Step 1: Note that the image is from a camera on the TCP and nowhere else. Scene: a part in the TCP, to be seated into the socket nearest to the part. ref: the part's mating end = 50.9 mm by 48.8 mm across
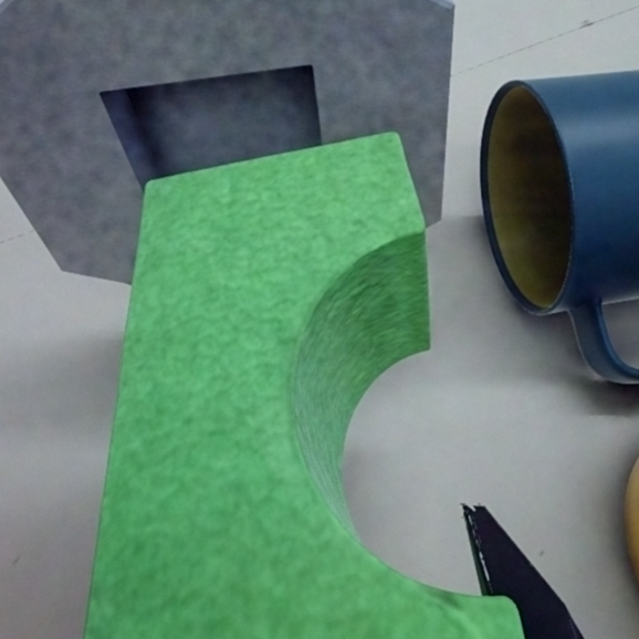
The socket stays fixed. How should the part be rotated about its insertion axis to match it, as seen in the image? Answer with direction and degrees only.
clockwise 6 degrees
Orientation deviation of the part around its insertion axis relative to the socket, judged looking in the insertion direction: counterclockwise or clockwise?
counterclockwise
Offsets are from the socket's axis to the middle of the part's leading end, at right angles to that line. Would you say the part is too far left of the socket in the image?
No
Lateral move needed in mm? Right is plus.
-16.7 mm
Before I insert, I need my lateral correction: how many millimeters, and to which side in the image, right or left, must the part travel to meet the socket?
16.7 mm, left
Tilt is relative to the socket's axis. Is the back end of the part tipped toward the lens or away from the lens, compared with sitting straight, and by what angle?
Away from the lens, 8°
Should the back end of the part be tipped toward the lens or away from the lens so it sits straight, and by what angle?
Toward the lens, 8°
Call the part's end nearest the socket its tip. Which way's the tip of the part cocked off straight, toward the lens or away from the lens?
Toward
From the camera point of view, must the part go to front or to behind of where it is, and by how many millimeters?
To behind, 4.6 mm
